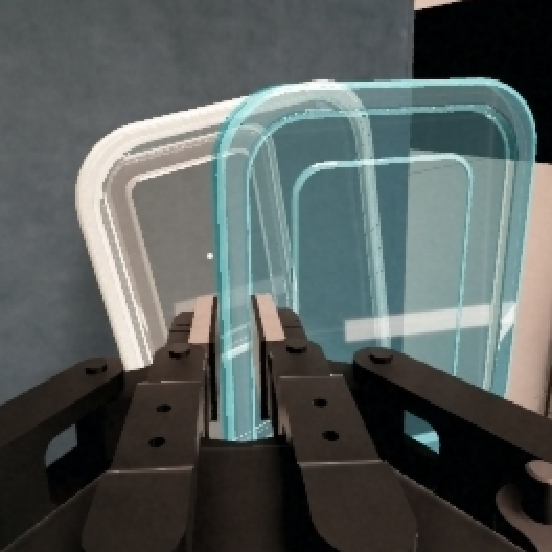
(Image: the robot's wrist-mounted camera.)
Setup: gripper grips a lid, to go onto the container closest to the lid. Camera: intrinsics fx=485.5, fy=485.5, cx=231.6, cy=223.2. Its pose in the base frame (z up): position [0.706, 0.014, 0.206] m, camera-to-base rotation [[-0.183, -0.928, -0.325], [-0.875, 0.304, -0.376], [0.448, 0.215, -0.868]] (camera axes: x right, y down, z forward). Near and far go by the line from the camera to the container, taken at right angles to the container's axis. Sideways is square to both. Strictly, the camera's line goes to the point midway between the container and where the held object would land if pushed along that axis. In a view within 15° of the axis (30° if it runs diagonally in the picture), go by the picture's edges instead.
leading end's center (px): (373,289)
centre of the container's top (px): (267,292)
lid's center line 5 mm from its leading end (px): (380,294)
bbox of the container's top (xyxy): [79, 84, 391, 489]
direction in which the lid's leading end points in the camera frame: [-0.27, -0.23, 0.93]
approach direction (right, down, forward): [-0.45, -0.22, 0.87]
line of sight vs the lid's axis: 38.3 degrees
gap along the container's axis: 22.9 mm
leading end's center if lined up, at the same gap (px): (301,314)
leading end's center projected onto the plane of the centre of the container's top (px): (333,270)
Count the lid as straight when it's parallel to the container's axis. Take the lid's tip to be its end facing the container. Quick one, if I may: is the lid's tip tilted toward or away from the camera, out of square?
Away
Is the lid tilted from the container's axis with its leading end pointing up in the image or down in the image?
up
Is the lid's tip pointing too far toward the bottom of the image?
No
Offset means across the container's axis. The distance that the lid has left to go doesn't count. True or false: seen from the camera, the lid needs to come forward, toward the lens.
True
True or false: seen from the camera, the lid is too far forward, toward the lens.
False
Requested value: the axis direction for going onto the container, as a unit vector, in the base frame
[0.00, 0.00, -1.00]
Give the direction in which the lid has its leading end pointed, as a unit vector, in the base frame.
[-0.04, -0.18, -0.98]
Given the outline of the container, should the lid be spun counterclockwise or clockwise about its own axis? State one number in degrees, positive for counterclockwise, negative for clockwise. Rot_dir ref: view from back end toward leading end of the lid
9.8
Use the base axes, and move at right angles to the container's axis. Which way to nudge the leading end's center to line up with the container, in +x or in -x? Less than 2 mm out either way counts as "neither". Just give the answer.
+x
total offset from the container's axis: 31.6 mm
